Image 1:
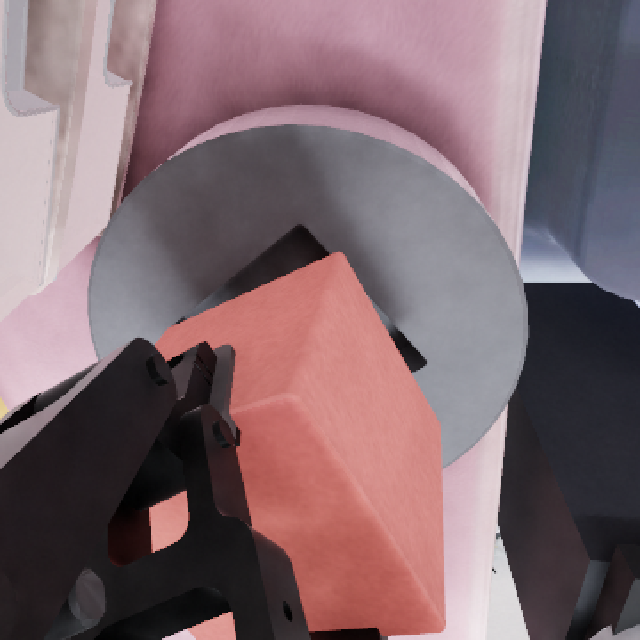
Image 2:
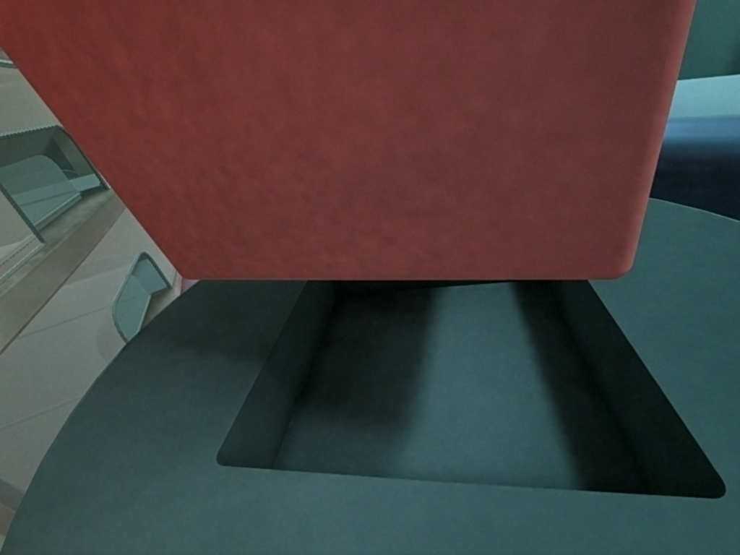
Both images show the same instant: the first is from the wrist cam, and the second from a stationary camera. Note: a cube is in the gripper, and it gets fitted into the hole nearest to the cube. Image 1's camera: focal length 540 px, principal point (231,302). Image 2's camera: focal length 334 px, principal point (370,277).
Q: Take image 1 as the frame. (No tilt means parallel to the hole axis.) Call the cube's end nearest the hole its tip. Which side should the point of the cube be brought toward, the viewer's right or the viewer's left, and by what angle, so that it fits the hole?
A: The viewer's left, 6°
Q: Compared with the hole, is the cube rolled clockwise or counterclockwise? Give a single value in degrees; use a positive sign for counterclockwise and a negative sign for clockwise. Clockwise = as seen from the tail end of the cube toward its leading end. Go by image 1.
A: -11
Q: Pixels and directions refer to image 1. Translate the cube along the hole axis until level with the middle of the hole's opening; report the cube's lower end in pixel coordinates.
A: (304,329)
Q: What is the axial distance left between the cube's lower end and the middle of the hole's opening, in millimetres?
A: 30.1
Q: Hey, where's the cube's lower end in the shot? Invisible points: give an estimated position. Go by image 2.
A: (399,179)
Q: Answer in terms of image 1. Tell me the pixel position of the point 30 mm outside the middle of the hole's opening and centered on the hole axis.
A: (281,394)
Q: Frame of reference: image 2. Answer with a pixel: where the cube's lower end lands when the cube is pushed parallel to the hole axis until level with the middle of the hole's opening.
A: (416,289)
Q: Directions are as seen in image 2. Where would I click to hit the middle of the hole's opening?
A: (427,313)
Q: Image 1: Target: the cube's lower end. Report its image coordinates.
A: (297,374)
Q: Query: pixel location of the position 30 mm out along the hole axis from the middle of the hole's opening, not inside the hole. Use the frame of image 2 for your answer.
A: (411,194)
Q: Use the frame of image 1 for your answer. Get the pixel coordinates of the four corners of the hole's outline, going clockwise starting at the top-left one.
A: (161,334), (300,221), (429,363), (281,448)
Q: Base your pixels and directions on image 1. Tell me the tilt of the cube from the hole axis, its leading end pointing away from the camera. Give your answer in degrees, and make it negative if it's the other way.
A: -1
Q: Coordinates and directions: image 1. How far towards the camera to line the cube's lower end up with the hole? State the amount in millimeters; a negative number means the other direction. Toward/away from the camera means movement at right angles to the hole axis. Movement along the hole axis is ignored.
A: -9.9
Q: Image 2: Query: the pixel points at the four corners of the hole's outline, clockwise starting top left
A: (322,250), (551,225), (735,499), (209,469)
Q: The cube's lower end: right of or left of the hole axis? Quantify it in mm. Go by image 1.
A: 4.4 mm right
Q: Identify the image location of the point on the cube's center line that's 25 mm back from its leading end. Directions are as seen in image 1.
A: (281,422)
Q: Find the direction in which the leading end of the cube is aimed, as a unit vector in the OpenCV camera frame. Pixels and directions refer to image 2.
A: [0.27, 0.76, 0.59]
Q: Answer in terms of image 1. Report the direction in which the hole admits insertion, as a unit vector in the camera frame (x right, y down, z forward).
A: [0.20, -0.47, 0.86]
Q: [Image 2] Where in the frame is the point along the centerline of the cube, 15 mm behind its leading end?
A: (382,106)
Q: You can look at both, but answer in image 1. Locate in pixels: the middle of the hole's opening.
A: (289,348)
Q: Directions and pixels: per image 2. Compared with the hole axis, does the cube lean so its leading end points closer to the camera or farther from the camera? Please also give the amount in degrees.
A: 4° farther
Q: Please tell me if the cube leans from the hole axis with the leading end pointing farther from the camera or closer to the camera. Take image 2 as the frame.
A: Farther
